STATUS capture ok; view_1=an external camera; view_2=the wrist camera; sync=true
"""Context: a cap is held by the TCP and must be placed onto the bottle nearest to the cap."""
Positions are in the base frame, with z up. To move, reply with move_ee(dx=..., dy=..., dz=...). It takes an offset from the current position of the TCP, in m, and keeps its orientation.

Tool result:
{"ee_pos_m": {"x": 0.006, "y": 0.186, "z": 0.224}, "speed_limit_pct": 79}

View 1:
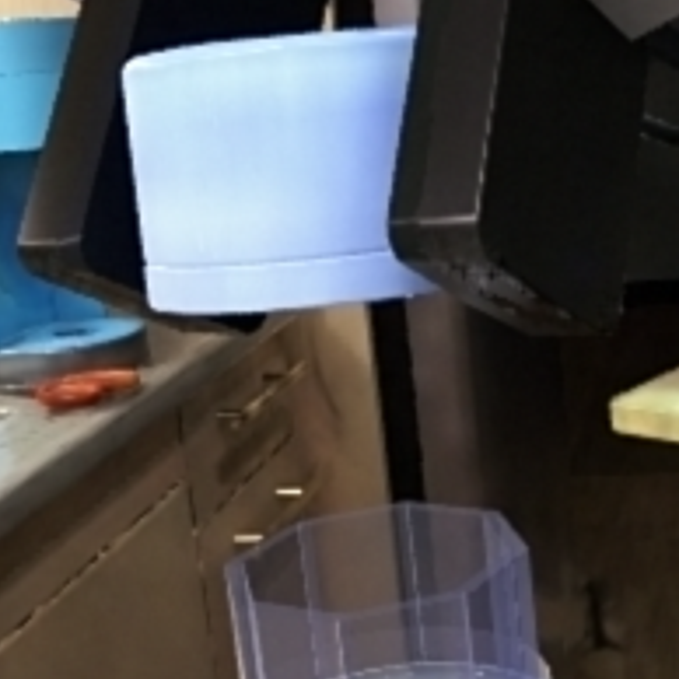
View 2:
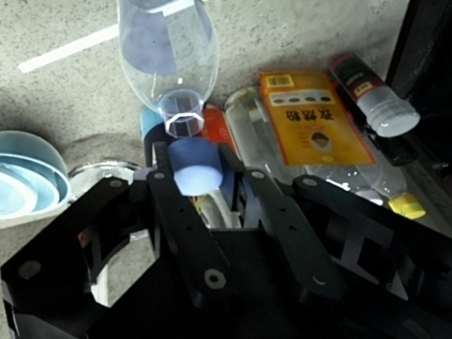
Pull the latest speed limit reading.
79%
